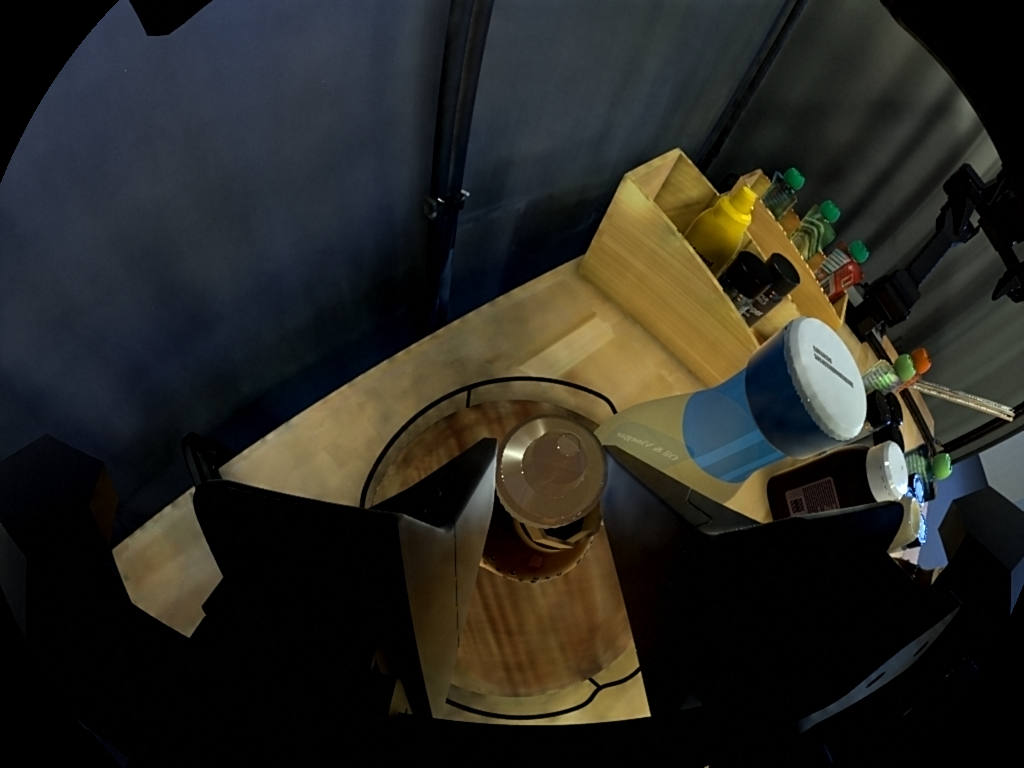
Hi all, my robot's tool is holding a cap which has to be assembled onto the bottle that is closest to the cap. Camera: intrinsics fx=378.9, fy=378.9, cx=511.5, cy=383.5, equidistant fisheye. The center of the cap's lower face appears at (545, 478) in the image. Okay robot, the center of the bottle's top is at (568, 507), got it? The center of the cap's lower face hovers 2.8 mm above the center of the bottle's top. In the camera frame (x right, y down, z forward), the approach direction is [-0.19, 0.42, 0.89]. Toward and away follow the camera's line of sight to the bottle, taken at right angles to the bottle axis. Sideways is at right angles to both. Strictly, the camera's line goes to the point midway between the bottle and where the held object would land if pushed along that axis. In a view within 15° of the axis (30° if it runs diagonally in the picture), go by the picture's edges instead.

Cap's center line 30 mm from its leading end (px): (561, 454)
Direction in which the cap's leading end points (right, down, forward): [-0.03, 0.41, 0.91]
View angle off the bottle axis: 20.5 deg
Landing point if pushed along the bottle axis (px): (543, 479)
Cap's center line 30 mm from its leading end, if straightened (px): (581, 451)

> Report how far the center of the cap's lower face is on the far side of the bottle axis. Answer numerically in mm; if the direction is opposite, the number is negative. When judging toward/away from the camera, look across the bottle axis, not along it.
-3

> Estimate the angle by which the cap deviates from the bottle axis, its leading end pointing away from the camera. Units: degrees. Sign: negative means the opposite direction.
8.7

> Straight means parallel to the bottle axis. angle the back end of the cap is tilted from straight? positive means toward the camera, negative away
+8.7°
